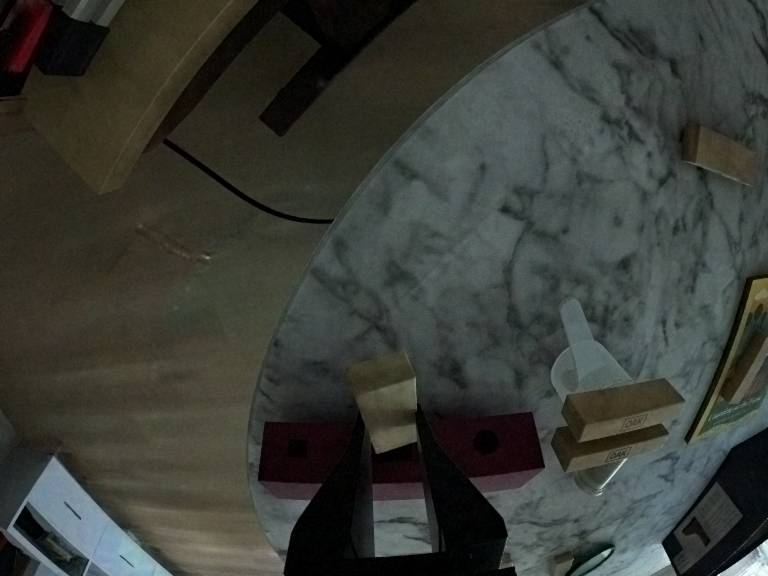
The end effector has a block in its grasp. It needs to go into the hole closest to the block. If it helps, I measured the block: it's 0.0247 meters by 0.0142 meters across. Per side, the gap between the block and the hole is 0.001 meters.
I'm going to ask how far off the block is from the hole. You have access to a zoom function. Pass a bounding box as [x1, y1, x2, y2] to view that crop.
[300, 350, 460, 510]
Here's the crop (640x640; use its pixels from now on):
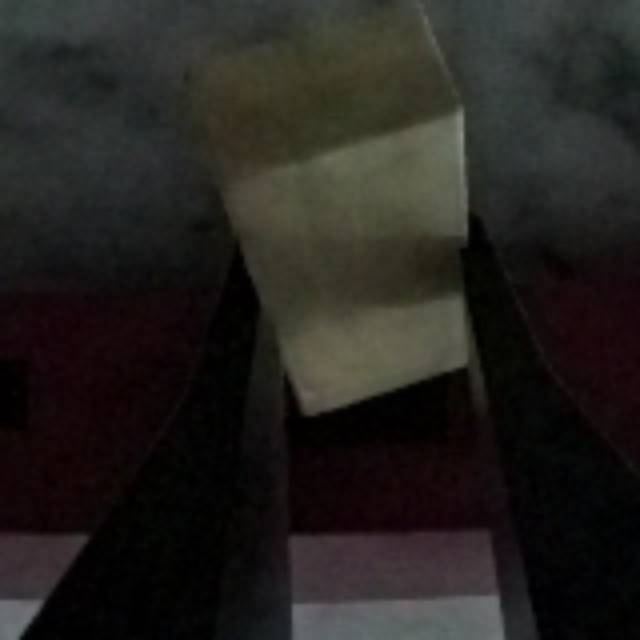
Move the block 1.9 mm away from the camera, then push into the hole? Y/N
No. That move goes the wrong way. Swing the block's rear end 5 degrees right, pivoting on its leading end. Turn it 15 degrees clockwise, as seen from its rear end. Move the block 1.9 mm towards the camera. Then guide it straight in.
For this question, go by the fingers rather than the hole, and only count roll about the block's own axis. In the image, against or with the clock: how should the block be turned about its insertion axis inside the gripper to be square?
with the clock
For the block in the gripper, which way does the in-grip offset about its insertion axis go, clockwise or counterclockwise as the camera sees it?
counterclockwise
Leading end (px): (373, 348)
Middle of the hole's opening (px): (371, 393)
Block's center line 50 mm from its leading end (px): (342, 198)
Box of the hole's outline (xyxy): [279, 339, 465, 446]
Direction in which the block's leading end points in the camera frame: [0.09, 0.67, 0.73]
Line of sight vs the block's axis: 20 degrees
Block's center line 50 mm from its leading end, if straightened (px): (386, 188)
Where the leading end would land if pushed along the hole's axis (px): (370, 381)
